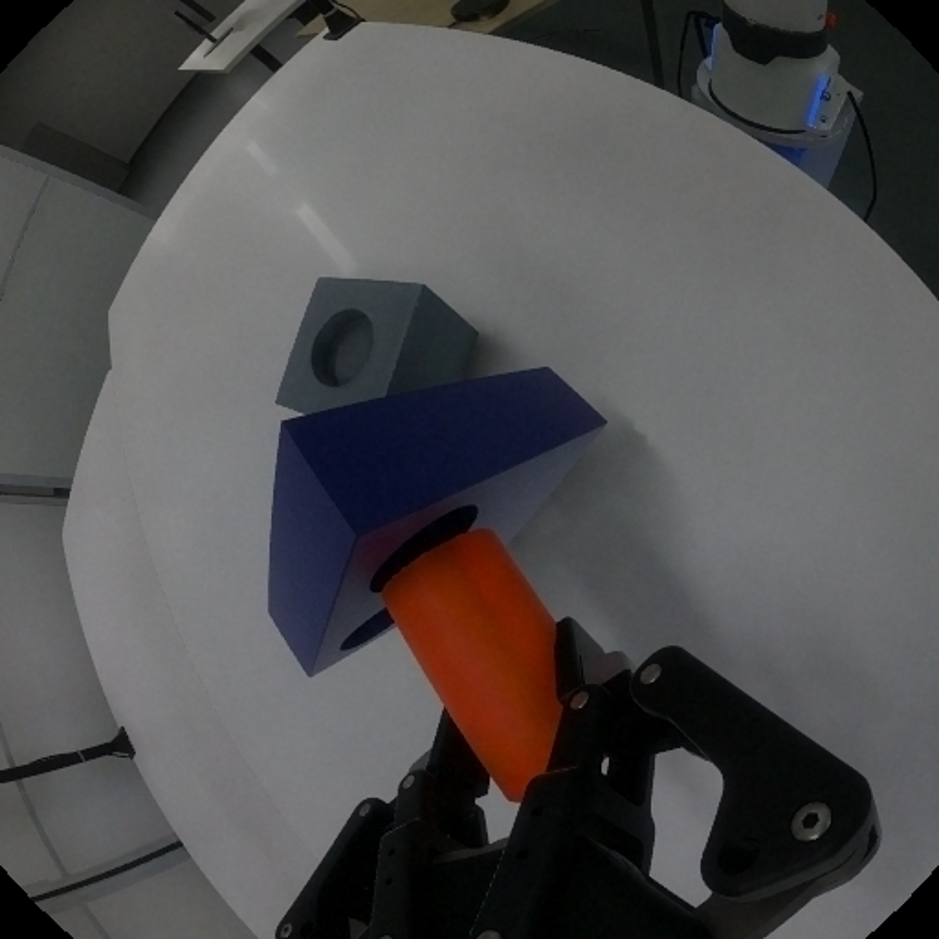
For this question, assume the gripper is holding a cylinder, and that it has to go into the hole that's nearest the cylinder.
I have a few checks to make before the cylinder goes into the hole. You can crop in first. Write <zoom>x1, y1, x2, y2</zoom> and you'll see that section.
<zoom>250, 440, 670, 860</zoom>
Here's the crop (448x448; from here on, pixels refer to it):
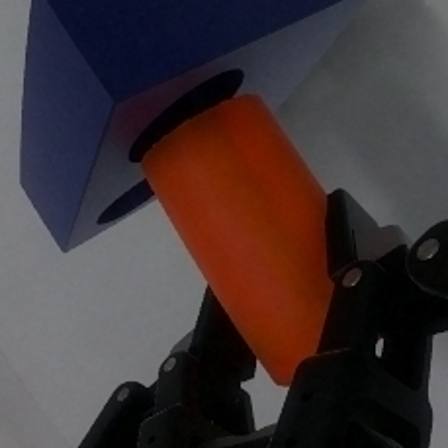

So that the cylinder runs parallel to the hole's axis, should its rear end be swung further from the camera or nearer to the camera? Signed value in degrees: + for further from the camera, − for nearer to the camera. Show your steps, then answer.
If it were straight, the cylinder would be seen about 78° from end-on
It's seen about 75° from end-on
Its rear end leans 78 - 75 = 3° nearer to the camera, so its leading end points further from the camera
Answer: +3

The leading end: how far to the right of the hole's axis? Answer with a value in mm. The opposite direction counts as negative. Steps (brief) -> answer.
Leading end at (202, 134), hole at (188, 118)
Gap along the axis ≈ 6.2 mm
Pushed straight in, it lands at (190, 119)
Its miss has a component of 0.9 px to the right
Scale that way ≈ 3.07 px/mm
Offset = 0.9 / 3.07 = 0.3 mm
Answer: +0.3

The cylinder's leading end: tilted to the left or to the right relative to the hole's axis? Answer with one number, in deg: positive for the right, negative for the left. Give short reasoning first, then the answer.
Leading end at (202, 134)
50 mm back along its center line: (285, 266)
If it were straight, that would be at (302, 253)
The difference has a component of 21.1 px to the left
At about 3.24 px/mm, that's 21.1 / 3.24 = 6.5 mm
Its rear end leans asin(6.5 / 50) = 7° that way, so its leading end points to the right
Answer: +7

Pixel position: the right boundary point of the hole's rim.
(244, 73)

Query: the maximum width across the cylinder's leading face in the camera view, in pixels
139

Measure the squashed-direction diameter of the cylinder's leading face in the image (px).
36

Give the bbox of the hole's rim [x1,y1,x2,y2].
[128, 68, 244, 162]

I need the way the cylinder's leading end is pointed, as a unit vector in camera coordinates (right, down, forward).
[-0.52, -0.76, 0.40]

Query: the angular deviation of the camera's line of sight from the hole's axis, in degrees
76
